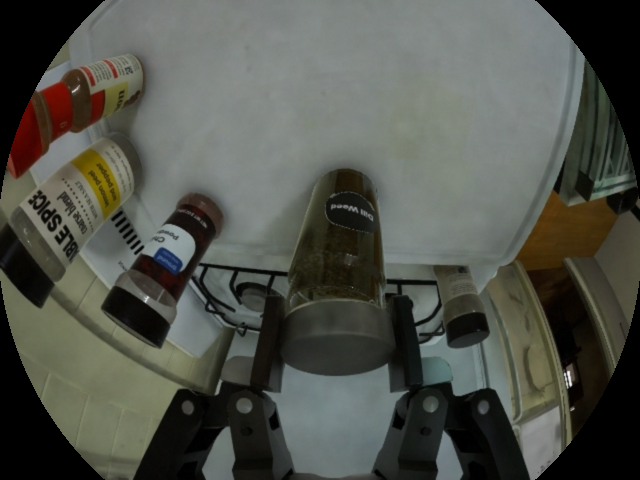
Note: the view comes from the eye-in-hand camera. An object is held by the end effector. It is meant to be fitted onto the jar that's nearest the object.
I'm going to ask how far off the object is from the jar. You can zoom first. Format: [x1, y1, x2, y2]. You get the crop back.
[230, 190, 440, 400]
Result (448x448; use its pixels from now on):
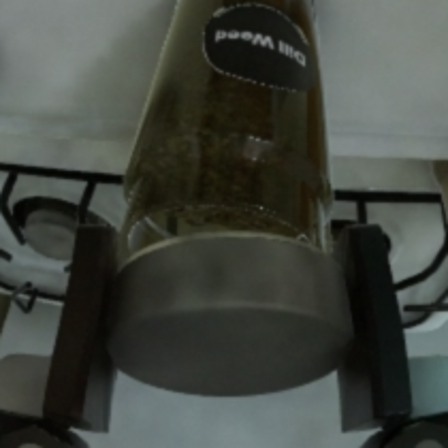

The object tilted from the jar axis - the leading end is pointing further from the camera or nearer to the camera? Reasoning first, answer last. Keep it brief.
If it were straight, the object would be seen about 67° from end-on
It's seen about 61° from end-on
Its rear end leans 67 - 61 = 6° nearer to the camera, so its leading end points further from the camera
Answer: Further

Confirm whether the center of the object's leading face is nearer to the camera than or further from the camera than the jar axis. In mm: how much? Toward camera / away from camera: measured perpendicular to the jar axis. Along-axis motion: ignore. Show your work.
Leading end at (228, 298), jar at (220, 260)
Gap along the axis ≈ 5.6 mm
Pushed straight on, it lands at (231, 273)
Its miss has a component of 12.1 px further from the camera
Scale that way ≈ 2.33 px/mm
Offset = 12.1 / 2.33 = 5.2 mm
Answer: Further, 5.2 mm

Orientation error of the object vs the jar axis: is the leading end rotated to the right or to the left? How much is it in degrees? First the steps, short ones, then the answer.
Leading end at (228, 298)
10 mm back along its center line: (228, 345)
If it were straight, that would be at (223, 347)
The difference has a component of 5.4 px to the right
At about 5.52 px/mm, that's 5.4 / 5.52 = 1.0 mm
Its rear end leans asin(1.0 / 10) = 6° that way, so its leading end points to the left
Answer: Left, 6°

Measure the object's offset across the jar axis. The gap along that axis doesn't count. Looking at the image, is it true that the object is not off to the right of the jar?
No

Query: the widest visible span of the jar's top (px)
206 px

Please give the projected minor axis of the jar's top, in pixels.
98 px

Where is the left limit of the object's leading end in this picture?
(111, 292)

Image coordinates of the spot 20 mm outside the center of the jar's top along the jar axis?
(206, 360)
